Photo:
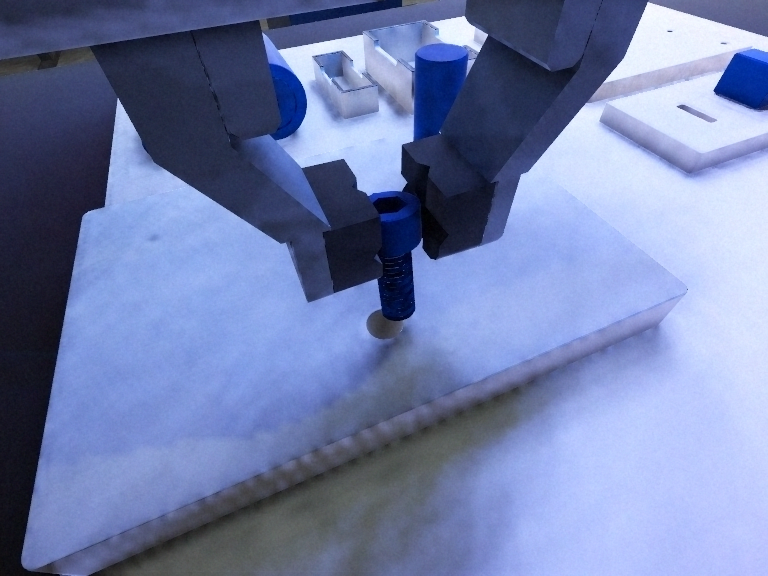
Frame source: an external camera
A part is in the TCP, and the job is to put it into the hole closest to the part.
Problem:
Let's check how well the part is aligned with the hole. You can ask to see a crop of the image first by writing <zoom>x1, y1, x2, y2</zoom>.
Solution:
<zoom>310, 210, 480, 380</zoom>
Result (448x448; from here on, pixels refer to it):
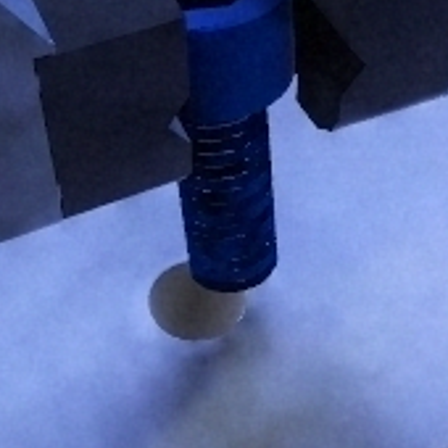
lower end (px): (233, 264)
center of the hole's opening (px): (197, 298)
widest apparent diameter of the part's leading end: 88 px
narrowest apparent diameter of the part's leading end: 61 px
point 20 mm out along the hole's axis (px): (186, 149)
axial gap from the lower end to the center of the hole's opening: 0.0035 m
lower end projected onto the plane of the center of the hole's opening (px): (234, 287)
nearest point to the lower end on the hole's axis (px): (195, 276)

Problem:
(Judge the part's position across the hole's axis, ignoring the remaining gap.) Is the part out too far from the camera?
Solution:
Yes

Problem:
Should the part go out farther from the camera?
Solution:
No

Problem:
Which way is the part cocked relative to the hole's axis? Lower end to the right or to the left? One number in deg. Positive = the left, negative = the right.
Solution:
-3.2

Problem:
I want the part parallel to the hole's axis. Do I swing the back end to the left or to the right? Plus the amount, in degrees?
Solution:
right, 3.2°

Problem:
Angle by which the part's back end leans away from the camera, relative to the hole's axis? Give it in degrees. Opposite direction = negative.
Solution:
+9.6

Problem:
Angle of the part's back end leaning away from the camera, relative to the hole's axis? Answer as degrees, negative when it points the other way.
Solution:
+9.6

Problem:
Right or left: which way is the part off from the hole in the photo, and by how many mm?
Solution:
Right, 3.5 mm

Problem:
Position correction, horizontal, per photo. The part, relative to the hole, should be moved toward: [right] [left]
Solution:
Left
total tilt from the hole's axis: 10.1°
